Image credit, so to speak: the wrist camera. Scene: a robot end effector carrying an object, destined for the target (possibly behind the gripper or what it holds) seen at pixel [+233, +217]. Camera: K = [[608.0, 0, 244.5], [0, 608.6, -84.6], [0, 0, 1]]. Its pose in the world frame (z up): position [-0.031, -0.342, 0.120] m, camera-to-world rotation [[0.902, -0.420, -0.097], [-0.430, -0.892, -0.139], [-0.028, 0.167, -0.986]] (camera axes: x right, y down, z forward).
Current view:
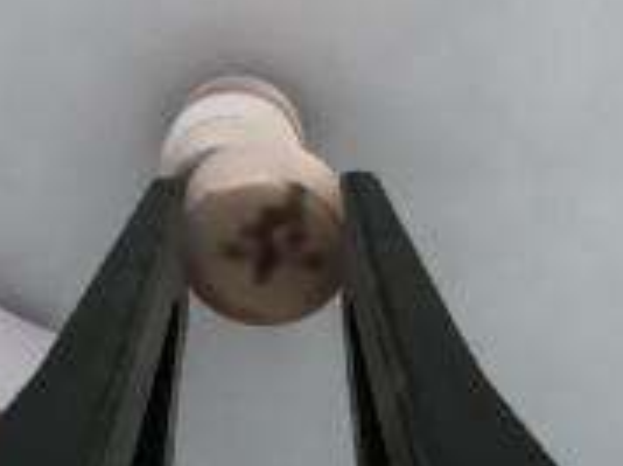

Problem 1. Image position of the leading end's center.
(264, 209)
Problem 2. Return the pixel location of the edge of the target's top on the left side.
(154, 214)
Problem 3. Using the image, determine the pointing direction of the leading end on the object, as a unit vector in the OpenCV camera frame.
[0.04, -0.21, 0.98]
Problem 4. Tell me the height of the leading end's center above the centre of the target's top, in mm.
2 mm
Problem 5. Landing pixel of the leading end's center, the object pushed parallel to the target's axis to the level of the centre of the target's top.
(264, 202)
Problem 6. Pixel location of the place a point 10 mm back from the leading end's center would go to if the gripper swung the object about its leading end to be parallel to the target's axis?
(264, 254)
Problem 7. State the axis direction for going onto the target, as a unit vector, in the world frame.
[0.00, 0.00, -1.00]
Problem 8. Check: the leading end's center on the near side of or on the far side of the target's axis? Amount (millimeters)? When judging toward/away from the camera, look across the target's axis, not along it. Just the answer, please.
near side, 3 mm
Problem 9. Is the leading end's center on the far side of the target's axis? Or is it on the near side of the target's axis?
near side
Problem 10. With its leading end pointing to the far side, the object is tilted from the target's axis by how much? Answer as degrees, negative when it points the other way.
-2
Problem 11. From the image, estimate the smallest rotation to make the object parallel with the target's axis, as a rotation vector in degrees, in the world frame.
[-2, 2, 0]
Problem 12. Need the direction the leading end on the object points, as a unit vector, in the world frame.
[0.03, 0.03, -1.00]
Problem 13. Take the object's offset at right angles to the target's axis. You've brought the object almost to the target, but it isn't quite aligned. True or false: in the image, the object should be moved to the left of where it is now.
True
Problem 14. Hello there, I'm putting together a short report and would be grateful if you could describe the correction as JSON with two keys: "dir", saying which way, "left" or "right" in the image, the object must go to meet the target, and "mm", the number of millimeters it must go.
{"dir": "left", "mm": 5}
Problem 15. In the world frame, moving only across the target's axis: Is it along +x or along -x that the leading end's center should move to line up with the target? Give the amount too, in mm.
-x, 6 mm
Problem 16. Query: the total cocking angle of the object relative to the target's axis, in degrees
2°
